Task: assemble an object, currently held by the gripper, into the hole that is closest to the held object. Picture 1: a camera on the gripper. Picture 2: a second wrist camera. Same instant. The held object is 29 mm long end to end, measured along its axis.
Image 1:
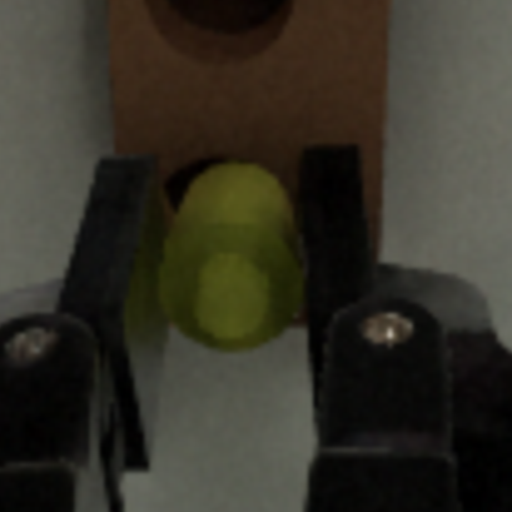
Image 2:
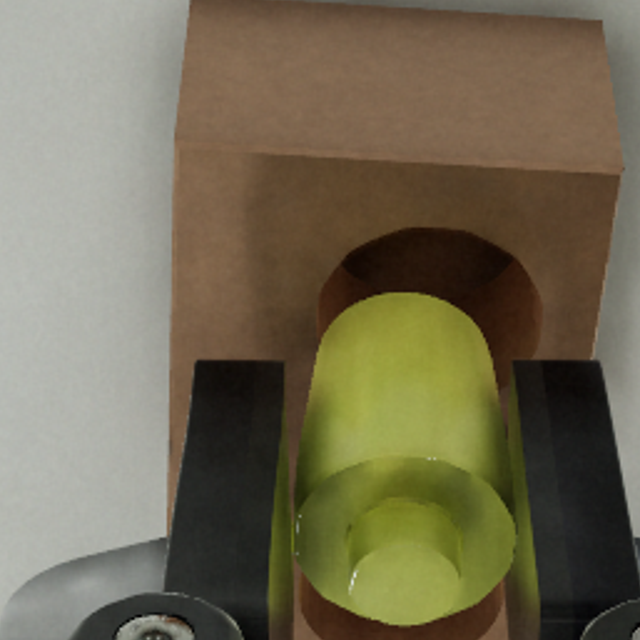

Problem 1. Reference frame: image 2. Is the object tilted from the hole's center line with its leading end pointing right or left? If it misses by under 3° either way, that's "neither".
neither
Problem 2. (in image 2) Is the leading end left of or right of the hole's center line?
Left
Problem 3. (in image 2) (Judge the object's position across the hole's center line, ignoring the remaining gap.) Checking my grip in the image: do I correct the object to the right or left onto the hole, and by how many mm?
Right, 2.4 mm
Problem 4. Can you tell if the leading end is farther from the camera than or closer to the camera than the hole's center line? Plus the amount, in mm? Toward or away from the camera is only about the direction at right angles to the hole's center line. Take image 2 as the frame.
2.4 mm farther
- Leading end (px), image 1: (237, 212)
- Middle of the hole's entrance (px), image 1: (223, 223)
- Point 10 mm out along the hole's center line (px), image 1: (219, 251)
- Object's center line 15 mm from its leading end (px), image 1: (233, 258)
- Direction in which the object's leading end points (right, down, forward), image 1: [-0.01, -0.44, 0.90]
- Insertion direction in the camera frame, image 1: [0.00, -0.43, 0.90]
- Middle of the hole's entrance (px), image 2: (429, 321)
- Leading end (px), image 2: (403, 360)
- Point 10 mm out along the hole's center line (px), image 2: (431, 393)
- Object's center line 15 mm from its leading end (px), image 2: (403, 471)
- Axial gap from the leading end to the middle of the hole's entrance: 2.5 mm
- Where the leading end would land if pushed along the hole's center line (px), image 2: (402, 343)
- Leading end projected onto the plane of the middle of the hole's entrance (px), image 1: (237, 206)
